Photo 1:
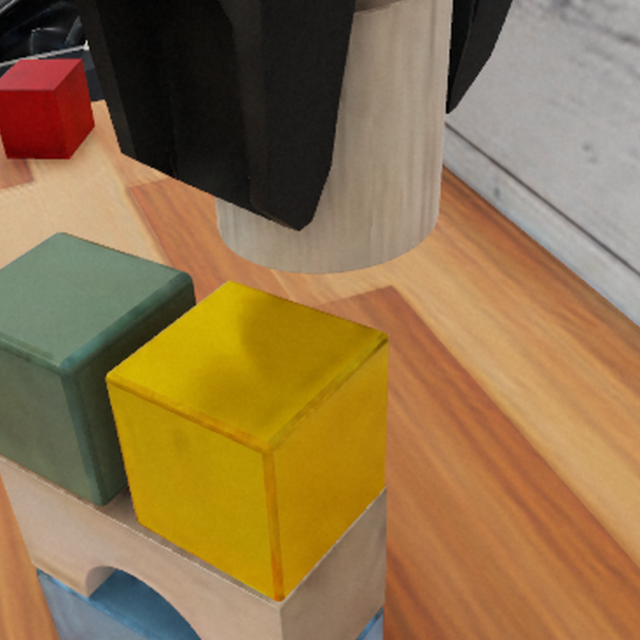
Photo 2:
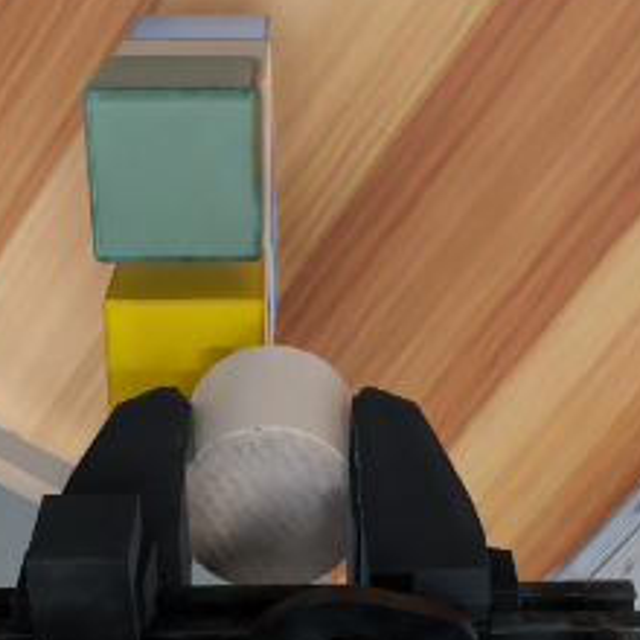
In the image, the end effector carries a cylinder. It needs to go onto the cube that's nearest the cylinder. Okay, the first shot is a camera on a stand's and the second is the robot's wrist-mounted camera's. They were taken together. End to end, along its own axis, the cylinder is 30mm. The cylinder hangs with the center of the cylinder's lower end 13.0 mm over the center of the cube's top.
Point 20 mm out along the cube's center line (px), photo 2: (175, 425)
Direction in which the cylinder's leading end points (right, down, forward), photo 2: [-0.06, -0.43, 0.90]
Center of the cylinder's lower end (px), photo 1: (326, 216)
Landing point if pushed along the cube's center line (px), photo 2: (274, 388)
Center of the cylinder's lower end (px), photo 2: (273, 421)
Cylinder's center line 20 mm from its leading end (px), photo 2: (271, 479)
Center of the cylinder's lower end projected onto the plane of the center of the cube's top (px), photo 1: (328, 299)
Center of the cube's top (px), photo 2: (185, 374)
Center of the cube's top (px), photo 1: (245, 352)
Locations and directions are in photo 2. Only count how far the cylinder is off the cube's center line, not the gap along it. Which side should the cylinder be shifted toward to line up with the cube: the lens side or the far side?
the lens side
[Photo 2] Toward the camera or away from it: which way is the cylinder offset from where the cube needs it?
Away
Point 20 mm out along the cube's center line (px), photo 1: (232, 218)
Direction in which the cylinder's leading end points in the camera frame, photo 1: [0.12, 0.73, 0.67]
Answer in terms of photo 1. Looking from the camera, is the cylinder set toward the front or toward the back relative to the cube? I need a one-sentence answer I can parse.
It is set toward the back.
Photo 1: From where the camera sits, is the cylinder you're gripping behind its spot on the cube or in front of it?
Behind
